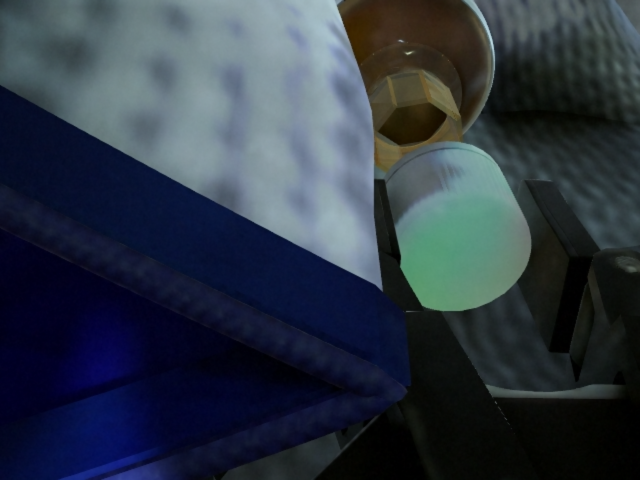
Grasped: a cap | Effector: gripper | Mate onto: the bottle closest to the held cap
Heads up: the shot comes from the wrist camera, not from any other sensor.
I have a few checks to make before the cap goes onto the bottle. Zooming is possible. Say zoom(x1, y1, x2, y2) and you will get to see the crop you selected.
zoom(260, 50, 510, 300)
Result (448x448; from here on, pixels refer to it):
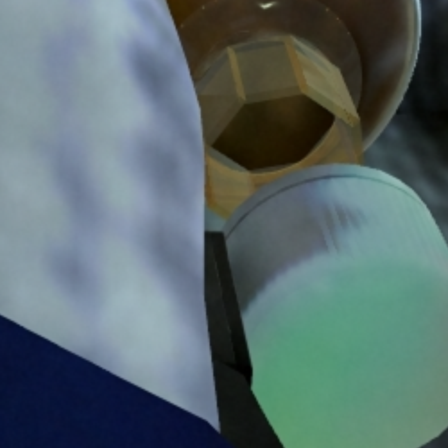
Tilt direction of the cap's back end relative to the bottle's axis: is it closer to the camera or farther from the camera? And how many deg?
farther, 3.5 degrees
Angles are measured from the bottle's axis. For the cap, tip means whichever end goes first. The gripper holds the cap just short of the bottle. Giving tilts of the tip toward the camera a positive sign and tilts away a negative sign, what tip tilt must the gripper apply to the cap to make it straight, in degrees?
-3.5°
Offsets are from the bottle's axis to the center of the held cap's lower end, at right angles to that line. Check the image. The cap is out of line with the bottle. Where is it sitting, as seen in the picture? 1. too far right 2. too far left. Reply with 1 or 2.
1
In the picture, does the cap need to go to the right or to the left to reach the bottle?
It needs to go to the left.
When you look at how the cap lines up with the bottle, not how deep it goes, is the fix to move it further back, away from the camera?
No
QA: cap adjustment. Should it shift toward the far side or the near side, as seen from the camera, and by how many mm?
Near side, 2.2 mm
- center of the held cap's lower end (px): (322, 267)
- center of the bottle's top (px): (282, 165)
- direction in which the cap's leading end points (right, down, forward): [0.00, -0.58, 0.82]
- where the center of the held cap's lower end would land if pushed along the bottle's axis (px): (297, 174)
